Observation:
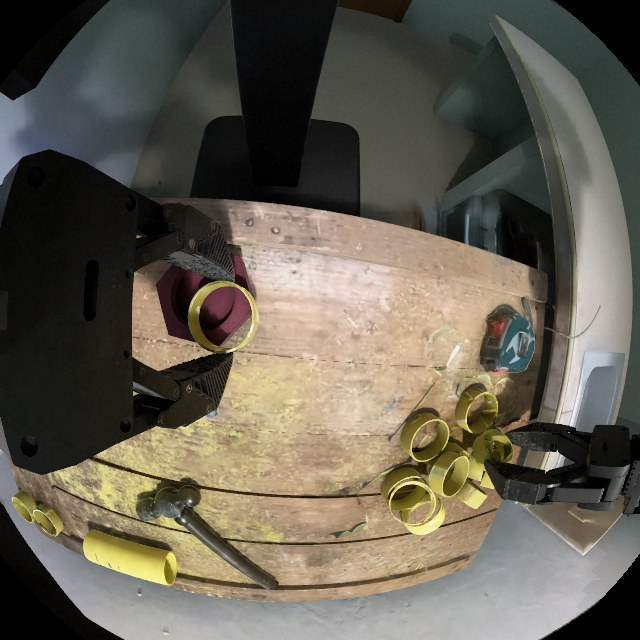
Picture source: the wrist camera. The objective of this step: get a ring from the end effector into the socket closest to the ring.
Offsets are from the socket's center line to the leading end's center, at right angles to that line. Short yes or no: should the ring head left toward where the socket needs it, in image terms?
Yes
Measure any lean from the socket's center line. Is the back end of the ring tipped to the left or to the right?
left
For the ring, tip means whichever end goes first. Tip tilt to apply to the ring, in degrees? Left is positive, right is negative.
+4°
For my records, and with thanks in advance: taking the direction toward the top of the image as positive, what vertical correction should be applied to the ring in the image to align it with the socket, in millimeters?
+17.3 mm
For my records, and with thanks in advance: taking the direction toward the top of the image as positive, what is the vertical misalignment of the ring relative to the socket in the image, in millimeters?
-17.3 mm
